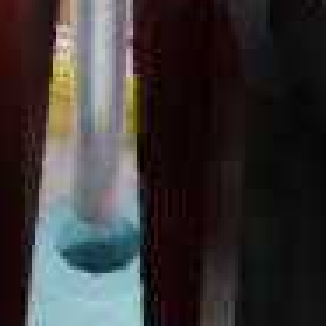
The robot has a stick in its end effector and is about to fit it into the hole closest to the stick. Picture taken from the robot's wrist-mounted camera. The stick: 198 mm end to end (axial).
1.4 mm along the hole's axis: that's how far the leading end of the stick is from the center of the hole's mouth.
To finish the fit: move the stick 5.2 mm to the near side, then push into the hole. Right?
Not yet. Swing the stick's back end 8 degrees to the far side, pivoting on its leading end. Then make that move, and guide it straight in.
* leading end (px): (97, 205)
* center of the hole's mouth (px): (98, 241)
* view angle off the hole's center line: 43 degrees
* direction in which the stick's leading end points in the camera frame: [-0.01, 0.76, 0.64]
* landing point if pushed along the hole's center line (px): (97, 213)
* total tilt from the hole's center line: 8 degrees
